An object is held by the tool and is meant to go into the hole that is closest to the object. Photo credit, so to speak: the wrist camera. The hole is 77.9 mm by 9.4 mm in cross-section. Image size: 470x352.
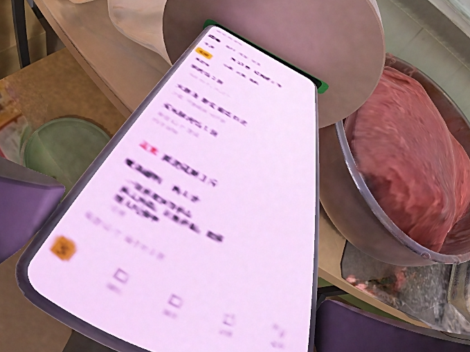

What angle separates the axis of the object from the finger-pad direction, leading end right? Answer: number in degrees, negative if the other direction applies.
+1
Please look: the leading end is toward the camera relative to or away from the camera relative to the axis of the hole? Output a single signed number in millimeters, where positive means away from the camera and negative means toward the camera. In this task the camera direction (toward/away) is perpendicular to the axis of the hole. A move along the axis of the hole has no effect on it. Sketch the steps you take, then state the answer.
Leading end at (262, 56), hole at (266, 58)
Gap along the axis ≈ 1.9 mm
Pushed straight in, it lands at (263, 55)
Its miss has a component of 2.0 px toward the camera
Scale that way ≈ 1.25 px/mm
Offset = 2.0 / 1.25 = 1.6 mm
Answer: -1.6
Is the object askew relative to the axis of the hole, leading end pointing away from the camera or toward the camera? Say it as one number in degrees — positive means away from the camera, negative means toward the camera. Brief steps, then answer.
Leading end at (262, 56)
50 mm back along its center line: (248, 102)
If it were straight, that would be at (240, 117)
The difference has a component of 15.1 px toward the camera
At about 1.32 px/mm, that's 15.1 / 1.32 = 11.4 mm
Its back end leans asin(11.4 / 50) = 13° that way, so its leading end points away from the camera
Answer: +13
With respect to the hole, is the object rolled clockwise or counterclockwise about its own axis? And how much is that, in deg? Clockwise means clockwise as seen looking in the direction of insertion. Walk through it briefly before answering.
Across its leading end, its midline runs from (213, 28) to (310, 83)
Matched to the hole, that would run from (213, 28) to (310, 83)
So it's rolled about 0°
Answer: 0°
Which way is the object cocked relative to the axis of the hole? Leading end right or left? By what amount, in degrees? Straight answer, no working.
1° left
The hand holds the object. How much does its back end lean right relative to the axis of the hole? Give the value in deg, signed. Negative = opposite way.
+1
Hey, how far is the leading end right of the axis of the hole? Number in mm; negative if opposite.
-2.7
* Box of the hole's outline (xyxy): [208, 21, 323, 91]
